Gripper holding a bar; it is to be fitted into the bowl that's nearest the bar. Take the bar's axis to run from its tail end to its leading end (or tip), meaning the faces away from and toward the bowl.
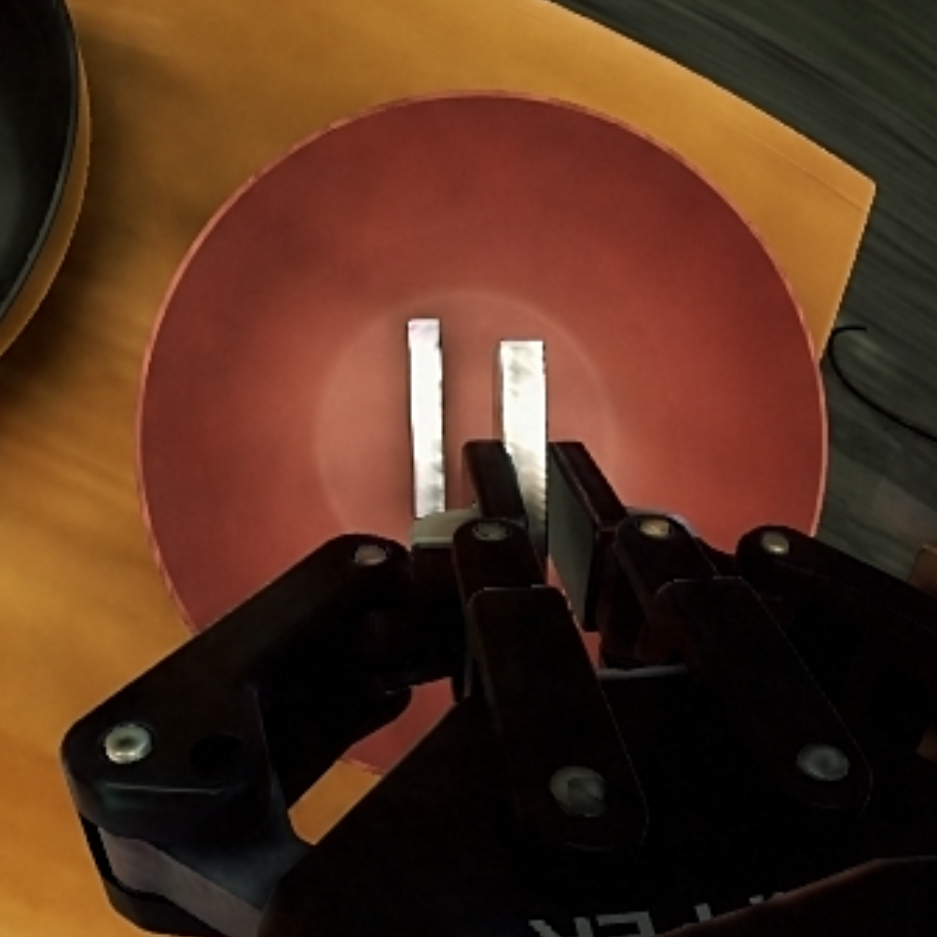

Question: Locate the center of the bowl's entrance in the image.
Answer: (503, 441)
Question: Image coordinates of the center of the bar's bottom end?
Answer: (514, 483)
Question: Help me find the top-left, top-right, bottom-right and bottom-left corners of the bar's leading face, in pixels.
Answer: (490, 346), (532, 346), (535, 617), (494, 618)
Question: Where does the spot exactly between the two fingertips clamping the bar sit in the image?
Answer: (520, 487)
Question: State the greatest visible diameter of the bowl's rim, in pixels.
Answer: 687
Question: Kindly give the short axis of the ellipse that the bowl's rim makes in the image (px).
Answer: 675
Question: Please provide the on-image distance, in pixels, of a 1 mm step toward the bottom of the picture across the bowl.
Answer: 4.4
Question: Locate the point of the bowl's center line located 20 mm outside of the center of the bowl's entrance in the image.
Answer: (520, 441)
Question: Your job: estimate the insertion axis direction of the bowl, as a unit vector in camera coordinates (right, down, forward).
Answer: [0.00, -0.12, 0.99]
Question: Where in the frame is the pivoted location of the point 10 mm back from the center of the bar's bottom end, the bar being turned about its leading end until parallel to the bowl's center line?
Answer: (523, 486)
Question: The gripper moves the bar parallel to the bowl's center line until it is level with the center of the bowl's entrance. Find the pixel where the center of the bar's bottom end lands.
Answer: (502, 479)
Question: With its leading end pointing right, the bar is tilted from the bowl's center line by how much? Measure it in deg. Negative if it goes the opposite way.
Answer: +1
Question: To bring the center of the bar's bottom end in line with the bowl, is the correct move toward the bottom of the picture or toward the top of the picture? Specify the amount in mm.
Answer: 8.8 mm up
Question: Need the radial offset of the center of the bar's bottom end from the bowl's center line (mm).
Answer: 8.8
